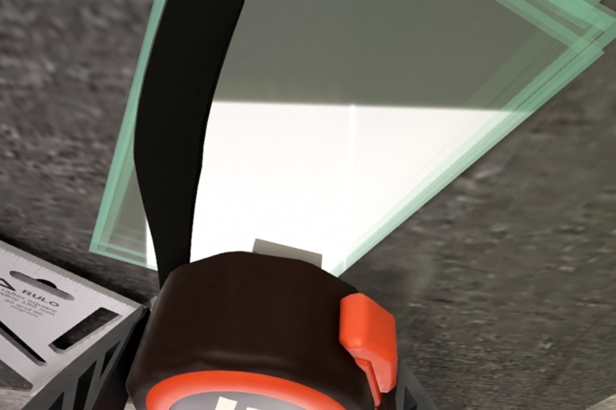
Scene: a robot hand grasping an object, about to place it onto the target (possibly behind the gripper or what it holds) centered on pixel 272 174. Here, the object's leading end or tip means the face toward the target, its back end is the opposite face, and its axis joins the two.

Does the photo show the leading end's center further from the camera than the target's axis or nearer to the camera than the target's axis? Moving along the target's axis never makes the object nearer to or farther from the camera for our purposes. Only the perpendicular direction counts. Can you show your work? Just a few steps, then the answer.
Leading end at (230,223), target at (272,174)
Gap along the axis ≈ 22.7 mm
Pushed straight on, it lands at (243,159)
Its miss has a component of 9.9 px nearer to the camera
Scale that way ≈ 2.35 px/mm
Offset = 9.9 / 2.35 = 4.2 mm
Answer: nearer

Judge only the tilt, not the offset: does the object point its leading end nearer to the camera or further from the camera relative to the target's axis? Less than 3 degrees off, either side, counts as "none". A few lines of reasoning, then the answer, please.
If it were straight, the object would be seen about 55° from end-on
It's seen about 48° from end-on
Its back end leans 55 - 48 = 7° nearer to the camera, so its leading end points further from the camera
Answer: further

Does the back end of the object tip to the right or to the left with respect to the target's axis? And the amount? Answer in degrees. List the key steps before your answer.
Leading end at (230,223)
30 mm back along its center line: (203,327)
If it were straight, that would be at (206,336)
The difference has a component of 4.4 px to the left
At about 4.77 px/mm, that's 4.4 / 4.77 = 0.9 mm
Its back end leans asin(0.9 / 30) = 2° that way, so its leading end points to the right
Answer: left, 2 degrees

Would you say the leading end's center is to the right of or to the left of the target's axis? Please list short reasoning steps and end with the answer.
Leading end at (230,223), target at (272,174)
Gap along the axis ≈ 22.7 mm
Pushed straight on, it lands at (243,159)
Its miss has a component of 31.0 px to the left
Scale that way ≈ 3.5 px/mm
Offset = 31.0 / 3.5 = 8.9 mm
Answer: left

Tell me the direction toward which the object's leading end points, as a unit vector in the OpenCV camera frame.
[0.10, -0.70, 0.71]
